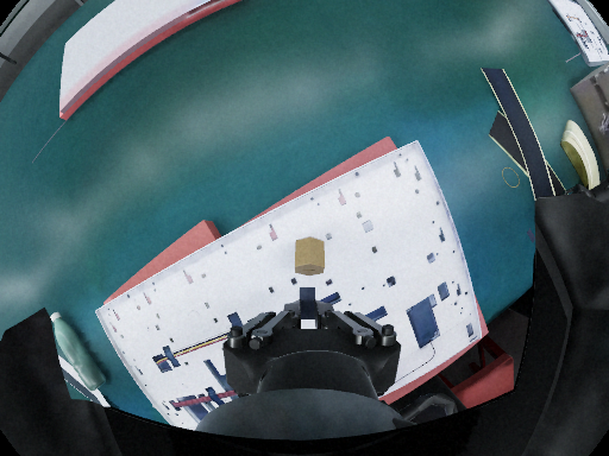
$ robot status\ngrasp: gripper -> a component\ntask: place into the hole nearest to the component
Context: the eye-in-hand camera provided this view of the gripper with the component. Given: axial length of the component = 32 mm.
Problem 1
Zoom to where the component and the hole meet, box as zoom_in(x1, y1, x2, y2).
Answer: zoom_in(260, 240, 380, 360)
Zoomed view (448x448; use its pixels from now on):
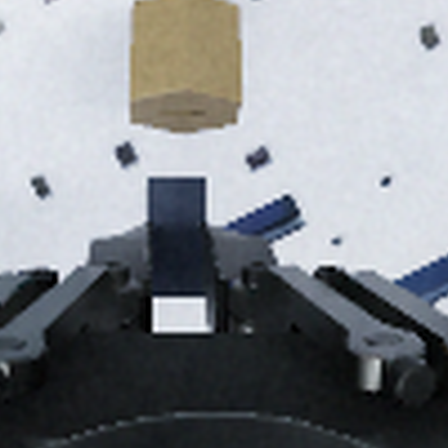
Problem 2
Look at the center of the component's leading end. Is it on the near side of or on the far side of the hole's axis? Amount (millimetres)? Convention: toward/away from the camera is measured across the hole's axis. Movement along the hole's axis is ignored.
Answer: Unclear from this view: somewhere between 9.0 mm to the near side and 5.0 mm to the far side. I'd look again from closer, or from another side.
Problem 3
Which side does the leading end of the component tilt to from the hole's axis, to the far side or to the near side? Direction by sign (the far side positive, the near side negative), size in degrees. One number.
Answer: -5
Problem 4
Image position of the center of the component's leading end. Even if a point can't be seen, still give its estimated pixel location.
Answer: (176, 176)
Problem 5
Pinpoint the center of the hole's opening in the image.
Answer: (184, 113)
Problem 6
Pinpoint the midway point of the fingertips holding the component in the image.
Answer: (175, 232)
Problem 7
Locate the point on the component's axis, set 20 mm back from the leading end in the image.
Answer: (175, 252)
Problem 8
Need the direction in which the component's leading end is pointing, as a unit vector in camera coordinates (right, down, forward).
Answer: [0.01, -0.89, 0.45]
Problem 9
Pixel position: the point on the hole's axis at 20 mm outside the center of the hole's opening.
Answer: (184, 186)
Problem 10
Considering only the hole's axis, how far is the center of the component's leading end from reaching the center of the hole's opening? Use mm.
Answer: 16.8 mm
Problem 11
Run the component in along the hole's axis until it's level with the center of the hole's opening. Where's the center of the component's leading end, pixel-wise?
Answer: (176, 115)
